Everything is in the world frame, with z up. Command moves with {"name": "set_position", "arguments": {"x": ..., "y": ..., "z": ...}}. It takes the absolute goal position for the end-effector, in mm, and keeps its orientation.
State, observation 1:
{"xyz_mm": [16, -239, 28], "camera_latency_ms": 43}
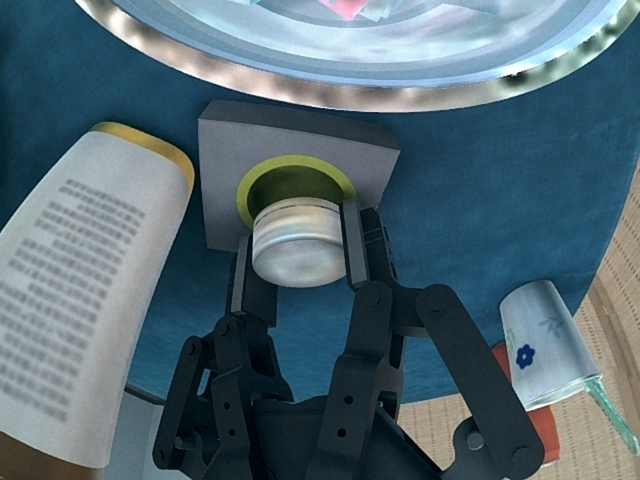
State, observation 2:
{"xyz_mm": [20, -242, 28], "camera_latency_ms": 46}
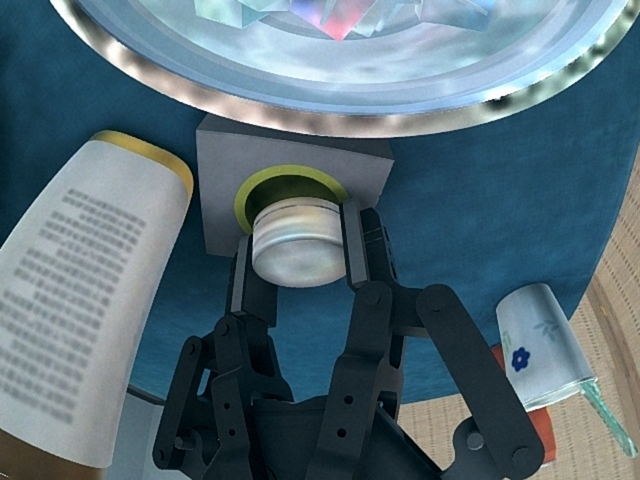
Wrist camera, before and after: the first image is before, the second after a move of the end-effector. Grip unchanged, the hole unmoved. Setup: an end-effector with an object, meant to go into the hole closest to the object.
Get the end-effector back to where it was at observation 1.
{"name": "set_position", "arguments": {"x": 16, "y": -239, "z": 28}}
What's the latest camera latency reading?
46 ms
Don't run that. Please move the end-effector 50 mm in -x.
{"name": "set_position", "arguments": {"x": -30, "y": -242, "z": 28}}
